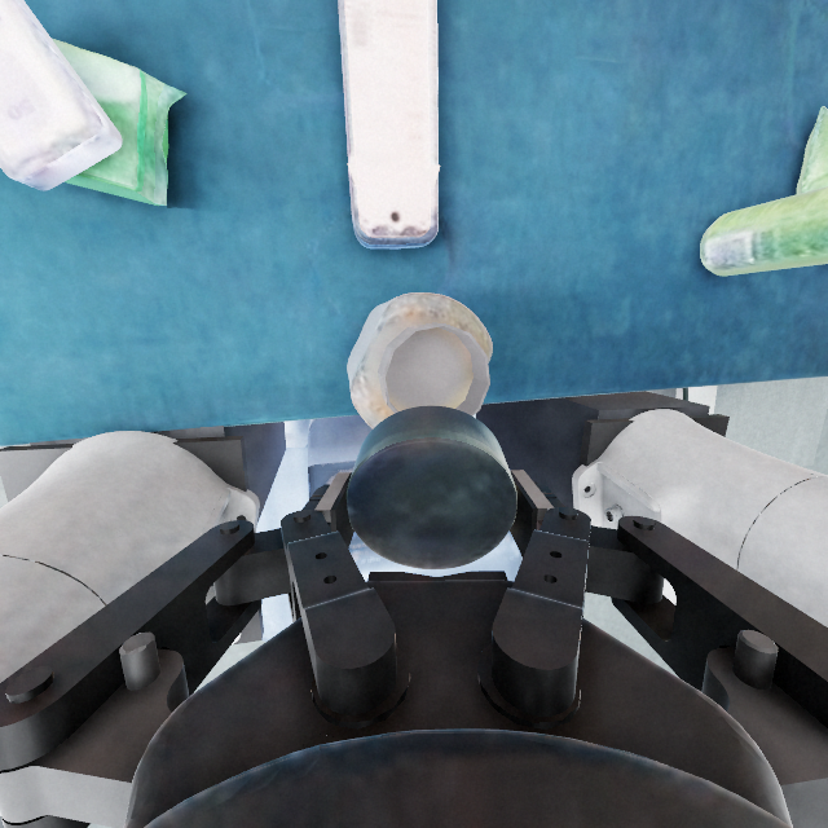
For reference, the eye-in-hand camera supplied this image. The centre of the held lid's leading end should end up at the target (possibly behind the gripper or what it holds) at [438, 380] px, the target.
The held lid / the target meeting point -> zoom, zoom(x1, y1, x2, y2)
zoom(200, 240, 550, 590)
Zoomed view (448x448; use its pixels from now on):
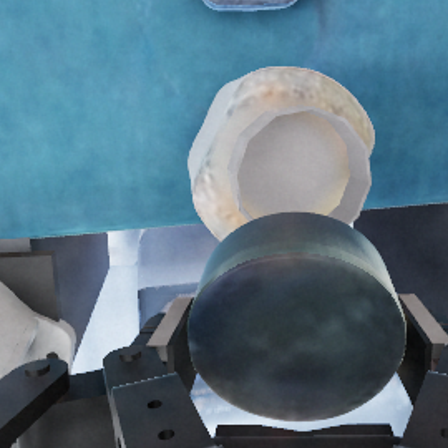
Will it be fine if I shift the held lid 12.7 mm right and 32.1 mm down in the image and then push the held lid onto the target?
No. That move goes the wrong way. Swing the held lid's back end 12° right and 12° up in the image, pivoting on its leading end. Move the held lid 12.7 mm right and 32.1 mm up in the image. Then guide it straight on.
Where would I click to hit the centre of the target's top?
(304, 179)
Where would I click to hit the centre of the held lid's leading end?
(294, 296)
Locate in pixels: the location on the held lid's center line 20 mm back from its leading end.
(296, 336)
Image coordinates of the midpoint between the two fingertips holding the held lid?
(295, 326)
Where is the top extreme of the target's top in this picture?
(306, 105)
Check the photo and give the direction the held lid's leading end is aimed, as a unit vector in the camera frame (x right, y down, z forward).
[0.02, -0.45, 0.89]
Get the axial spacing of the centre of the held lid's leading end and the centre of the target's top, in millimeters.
36.2 mm
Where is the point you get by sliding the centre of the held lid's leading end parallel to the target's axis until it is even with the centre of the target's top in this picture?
(272, 260)
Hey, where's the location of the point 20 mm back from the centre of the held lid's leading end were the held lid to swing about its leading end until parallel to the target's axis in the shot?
(311, 323)
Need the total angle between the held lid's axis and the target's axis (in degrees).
18°
